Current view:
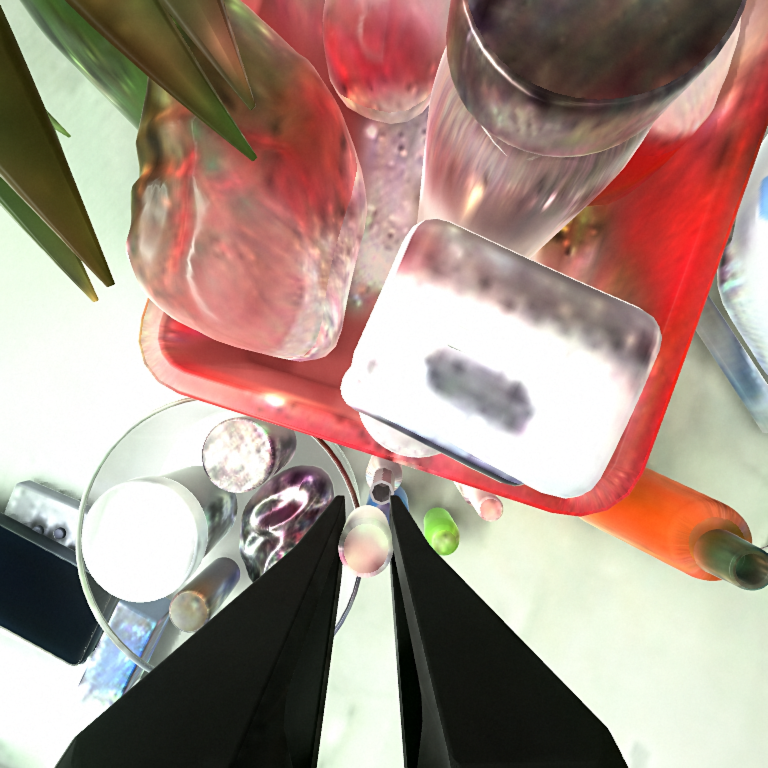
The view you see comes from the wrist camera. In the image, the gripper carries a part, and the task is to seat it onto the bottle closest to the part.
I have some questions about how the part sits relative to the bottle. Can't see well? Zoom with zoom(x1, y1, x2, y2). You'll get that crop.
zoom(290, 430, 480, 620)
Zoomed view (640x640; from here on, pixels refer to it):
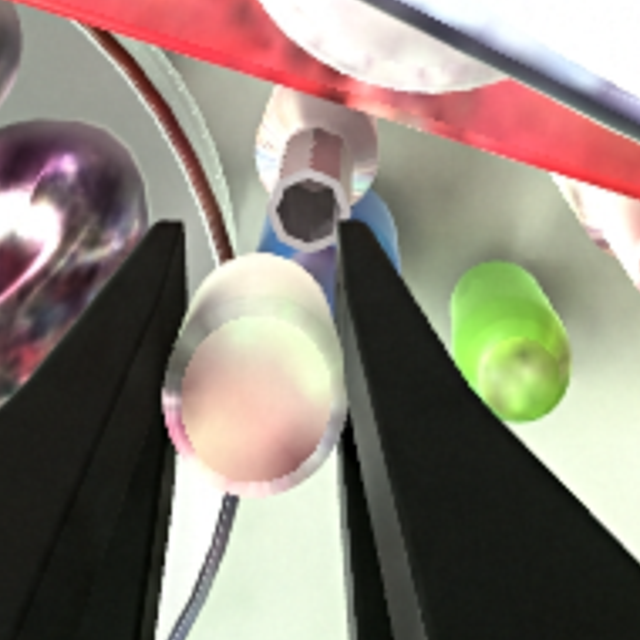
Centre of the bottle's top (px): (308, 210)
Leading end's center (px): (258, 329)
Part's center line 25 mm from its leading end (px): (256, 394)
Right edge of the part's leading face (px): (331, 343)
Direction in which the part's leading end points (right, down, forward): [-0.05, 0.25, 0.97]
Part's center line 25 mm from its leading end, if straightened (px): (230, 465)
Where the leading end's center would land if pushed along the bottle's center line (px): (282, 217)

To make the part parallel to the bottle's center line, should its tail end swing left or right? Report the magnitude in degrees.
Left, 3°

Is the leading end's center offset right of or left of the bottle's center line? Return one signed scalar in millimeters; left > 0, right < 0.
3.7

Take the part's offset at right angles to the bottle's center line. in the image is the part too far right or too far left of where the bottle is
too far left

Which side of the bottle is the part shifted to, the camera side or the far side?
The far side, 1.7 mm.

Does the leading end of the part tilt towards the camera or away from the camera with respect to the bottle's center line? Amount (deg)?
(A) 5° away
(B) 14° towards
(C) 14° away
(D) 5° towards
C
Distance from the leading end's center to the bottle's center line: 4.0 mm
